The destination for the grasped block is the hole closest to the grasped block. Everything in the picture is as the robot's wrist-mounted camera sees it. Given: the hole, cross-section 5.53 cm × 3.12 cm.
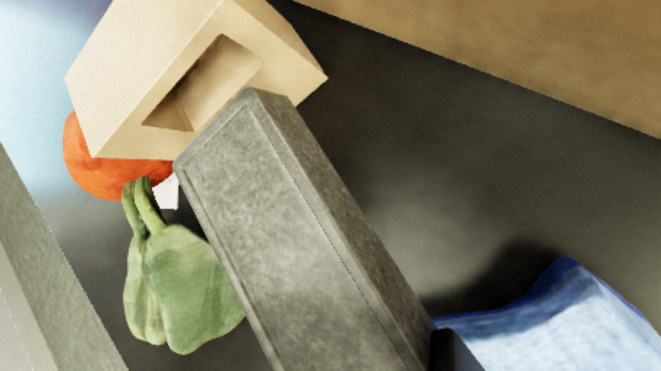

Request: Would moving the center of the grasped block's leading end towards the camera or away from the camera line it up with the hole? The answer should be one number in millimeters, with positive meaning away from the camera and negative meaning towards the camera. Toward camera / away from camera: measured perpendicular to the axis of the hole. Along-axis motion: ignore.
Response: -1

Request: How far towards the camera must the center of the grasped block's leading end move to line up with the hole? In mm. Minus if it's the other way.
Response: 1

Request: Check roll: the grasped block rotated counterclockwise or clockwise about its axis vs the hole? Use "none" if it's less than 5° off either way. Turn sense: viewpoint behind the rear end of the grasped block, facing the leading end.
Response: none

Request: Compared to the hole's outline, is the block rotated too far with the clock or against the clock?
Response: against

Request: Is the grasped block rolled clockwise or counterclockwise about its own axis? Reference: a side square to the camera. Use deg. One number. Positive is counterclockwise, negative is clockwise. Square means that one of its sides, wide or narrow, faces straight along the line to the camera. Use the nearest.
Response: 34.2

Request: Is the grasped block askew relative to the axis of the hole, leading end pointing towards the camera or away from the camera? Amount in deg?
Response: 4.1° towards

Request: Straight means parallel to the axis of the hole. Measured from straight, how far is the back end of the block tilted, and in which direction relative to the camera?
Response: 4.1°, away from the camera

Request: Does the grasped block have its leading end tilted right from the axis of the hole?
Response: no

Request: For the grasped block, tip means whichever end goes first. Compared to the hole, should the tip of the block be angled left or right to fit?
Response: Right.
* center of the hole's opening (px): (205, 92)
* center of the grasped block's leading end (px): (228, 128)
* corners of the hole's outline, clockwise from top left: (220, 31), (267, 61), (195, 133), (139, 125)
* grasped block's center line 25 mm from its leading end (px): (256, 176)
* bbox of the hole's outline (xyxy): [139, 31, 267, 133]
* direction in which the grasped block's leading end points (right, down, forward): [-0.51, -0.83, 0.21]
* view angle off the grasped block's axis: 65.7°
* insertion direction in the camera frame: [-0.49, -0.83, 0.29]
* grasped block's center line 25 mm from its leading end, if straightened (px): (254, 176)
